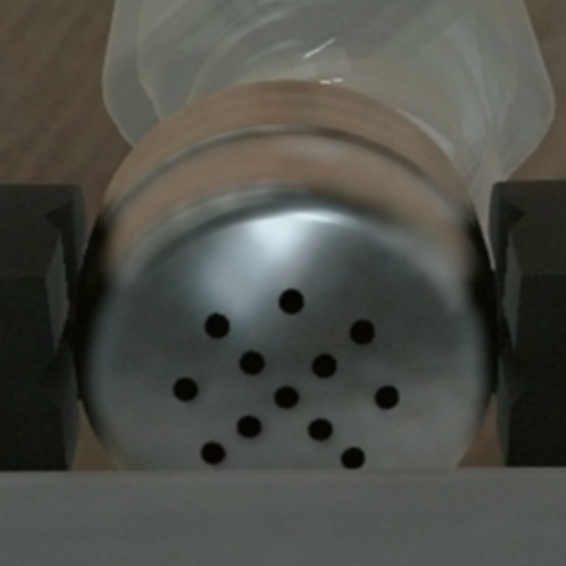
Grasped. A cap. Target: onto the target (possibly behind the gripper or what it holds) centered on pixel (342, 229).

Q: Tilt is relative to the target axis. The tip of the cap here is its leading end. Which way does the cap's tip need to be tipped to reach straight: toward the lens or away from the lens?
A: Toward the lens, by 7°.
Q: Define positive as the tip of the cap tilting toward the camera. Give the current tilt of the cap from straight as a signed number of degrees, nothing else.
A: -7
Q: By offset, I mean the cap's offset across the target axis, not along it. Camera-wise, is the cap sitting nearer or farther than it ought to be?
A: nearer
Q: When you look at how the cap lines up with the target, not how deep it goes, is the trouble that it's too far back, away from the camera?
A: No
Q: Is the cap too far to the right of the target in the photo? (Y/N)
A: N
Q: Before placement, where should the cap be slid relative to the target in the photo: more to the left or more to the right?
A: It should be slid more to the right.
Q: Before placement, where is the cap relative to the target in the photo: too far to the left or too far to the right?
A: It's too far to the left.
